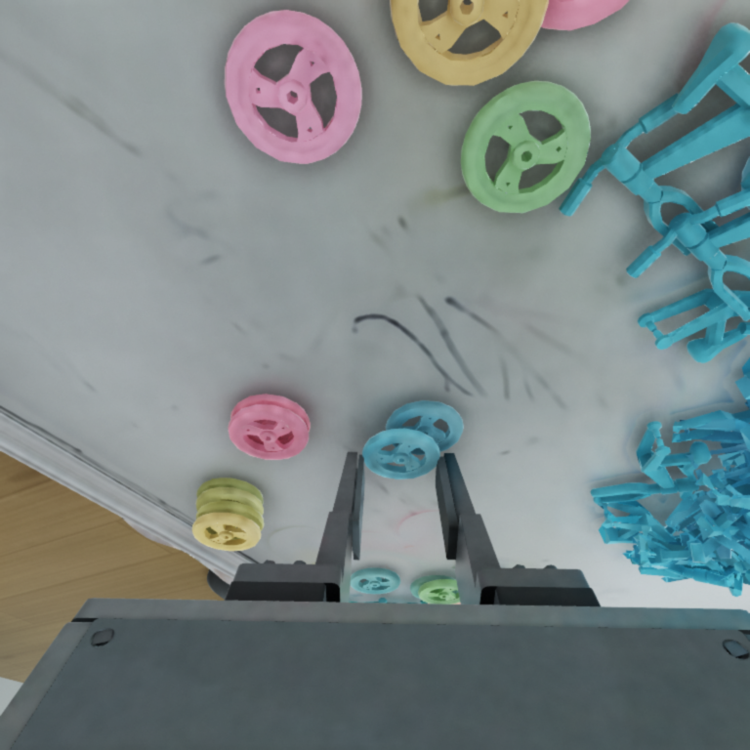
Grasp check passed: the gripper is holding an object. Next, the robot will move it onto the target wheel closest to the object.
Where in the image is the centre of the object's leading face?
(401, 449)
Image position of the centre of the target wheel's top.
(424, 433)
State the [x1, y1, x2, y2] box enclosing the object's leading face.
[363, 426, 438, 471]
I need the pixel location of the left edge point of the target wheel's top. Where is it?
(386, 435)
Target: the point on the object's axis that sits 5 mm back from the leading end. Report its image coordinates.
(401, 460)
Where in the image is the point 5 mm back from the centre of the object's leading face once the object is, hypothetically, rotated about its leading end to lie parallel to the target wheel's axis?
(401, 460)
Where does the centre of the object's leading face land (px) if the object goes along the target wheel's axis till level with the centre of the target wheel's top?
(400, 445)
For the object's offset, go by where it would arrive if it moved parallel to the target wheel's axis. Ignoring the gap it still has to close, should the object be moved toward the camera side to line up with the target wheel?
Yes
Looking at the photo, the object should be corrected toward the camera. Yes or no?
Yes
